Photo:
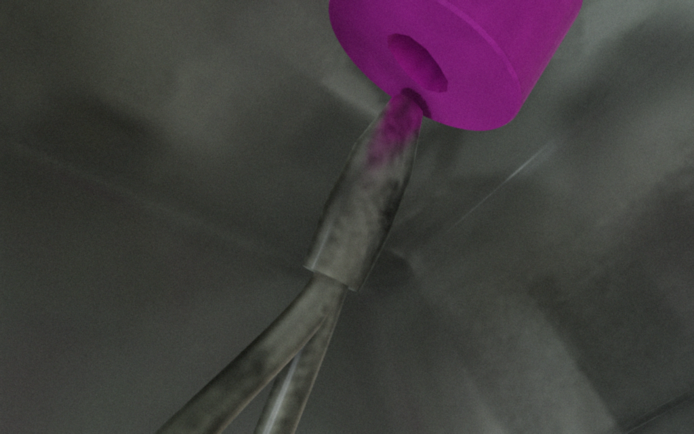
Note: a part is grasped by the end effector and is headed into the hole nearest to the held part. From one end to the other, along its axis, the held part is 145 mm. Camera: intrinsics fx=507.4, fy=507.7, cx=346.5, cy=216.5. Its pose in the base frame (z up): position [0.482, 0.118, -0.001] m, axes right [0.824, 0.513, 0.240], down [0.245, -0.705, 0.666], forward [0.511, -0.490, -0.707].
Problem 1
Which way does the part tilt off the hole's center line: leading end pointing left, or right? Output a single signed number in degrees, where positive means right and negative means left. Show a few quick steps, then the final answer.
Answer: Leading end at (408, 105)
50 mm back along its center line: (293, 366)
If it were straight, that would be at (252, 342)
The difference has a component of 47.2 px right
At about 6.02 px/mm, that's 47.2 / 6.02 = 7.8 mm
Its tail end leans asin(7.8 / 50) = 9° that way, so its leading end points left
=> -9
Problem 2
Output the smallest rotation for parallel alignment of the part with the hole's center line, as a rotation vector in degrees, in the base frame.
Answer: [6, -5, -4]
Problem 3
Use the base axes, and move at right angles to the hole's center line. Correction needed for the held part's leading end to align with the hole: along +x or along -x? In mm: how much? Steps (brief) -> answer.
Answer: Move right ≈ -2.5 mm, along [0.84, 0.02, 0.54]
Move farther from the camera ≈ -9.3 mm, along [0.44, -0.61, -0.66]
x: -2.5 × 0.84 + -9.3 × 0.44 = -6.2 mm
=> -x, 6.2 mm
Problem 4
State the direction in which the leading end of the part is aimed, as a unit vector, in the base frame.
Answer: [0.20, 0.75, -0.63]
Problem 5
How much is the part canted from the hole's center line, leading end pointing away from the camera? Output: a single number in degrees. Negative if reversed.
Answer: 3
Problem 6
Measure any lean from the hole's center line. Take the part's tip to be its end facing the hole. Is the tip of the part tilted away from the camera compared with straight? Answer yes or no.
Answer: yes
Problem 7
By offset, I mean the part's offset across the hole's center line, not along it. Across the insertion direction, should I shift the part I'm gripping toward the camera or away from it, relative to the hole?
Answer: I should shift it toward the camera.
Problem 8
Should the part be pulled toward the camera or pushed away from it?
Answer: pulled
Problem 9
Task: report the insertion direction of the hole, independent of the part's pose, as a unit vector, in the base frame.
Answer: [0.32, 0.79, -0.52]
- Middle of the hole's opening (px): (417, 64)
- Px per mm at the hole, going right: 6.1
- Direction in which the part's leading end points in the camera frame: [0.40, -0.90, 0.19]
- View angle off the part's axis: 65°
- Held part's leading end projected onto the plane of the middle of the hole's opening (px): (416, 92)
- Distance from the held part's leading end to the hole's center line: 9.6 mm
